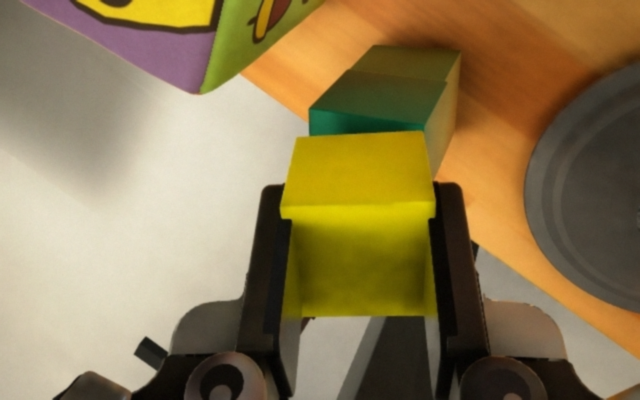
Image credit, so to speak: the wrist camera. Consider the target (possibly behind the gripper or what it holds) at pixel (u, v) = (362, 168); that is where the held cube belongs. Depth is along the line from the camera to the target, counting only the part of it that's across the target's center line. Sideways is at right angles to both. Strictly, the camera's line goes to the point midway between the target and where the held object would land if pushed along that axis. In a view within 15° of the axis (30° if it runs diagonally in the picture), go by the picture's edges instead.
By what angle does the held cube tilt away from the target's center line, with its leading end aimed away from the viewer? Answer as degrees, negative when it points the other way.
8

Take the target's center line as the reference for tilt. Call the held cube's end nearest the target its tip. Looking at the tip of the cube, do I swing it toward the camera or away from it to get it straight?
Toward

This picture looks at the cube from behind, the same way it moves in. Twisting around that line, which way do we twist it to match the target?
Clockwise.

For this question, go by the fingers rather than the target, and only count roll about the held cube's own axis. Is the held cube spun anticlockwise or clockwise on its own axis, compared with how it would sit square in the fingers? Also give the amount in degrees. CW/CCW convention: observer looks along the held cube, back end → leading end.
1° anticlockwise

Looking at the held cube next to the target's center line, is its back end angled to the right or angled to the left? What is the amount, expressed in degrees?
16° right

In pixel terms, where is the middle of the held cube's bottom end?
[361, 187]

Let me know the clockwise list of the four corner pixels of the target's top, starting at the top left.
[307, 107], [425, 125], [414, 227], [310, 204]

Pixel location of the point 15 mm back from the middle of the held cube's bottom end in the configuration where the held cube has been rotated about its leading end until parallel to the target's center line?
[340, 222]

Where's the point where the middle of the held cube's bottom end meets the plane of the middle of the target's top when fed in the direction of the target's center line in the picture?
[371, 171]

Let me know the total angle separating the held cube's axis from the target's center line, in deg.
18
